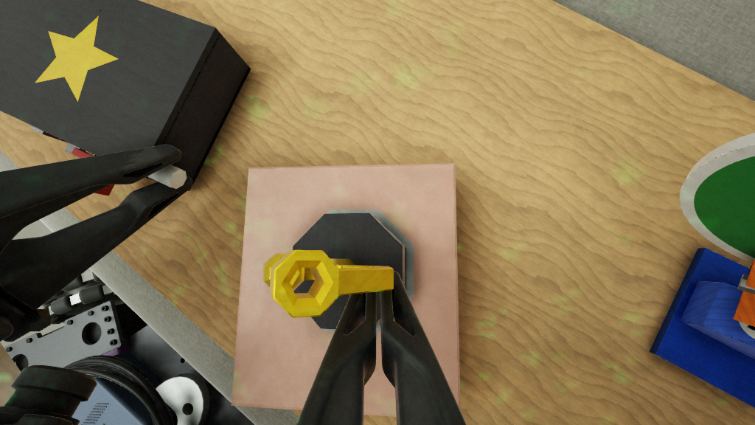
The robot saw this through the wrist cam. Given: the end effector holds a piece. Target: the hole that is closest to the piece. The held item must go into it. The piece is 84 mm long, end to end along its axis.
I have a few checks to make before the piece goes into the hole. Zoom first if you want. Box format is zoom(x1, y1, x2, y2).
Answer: zoom(170, 125, 470, 425)
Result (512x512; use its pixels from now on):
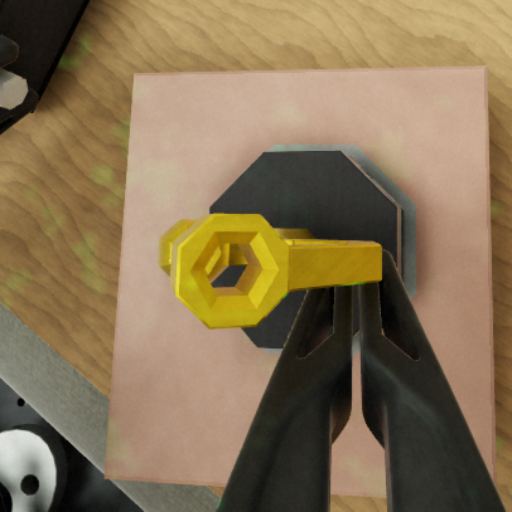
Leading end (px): (310, 246)
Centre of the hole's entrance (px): (311, 246)
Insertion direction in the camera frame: [0.12, 0.15, 0.98]
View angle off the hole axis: 11°
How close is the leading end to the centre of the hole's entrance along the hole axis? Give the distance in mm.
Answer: Hard to tell when looking along the axis: about 0 to 13 mm. A look from the side would help.
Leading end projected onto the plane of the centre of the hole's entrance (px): (312, 246)
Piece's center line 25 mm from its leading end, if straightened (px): (287, 249)
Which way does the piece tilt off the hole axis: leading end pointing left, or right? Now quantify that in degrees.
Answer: 4° right
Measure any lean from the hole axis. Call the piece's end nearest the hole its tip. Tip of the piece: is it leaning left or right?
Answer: Right.
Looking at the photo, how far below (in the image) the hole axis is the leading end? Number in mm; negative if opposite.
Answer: 0.0
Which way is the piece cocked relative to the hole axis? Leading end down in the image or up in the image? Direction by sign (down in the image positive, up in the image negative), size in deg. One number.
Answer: 0
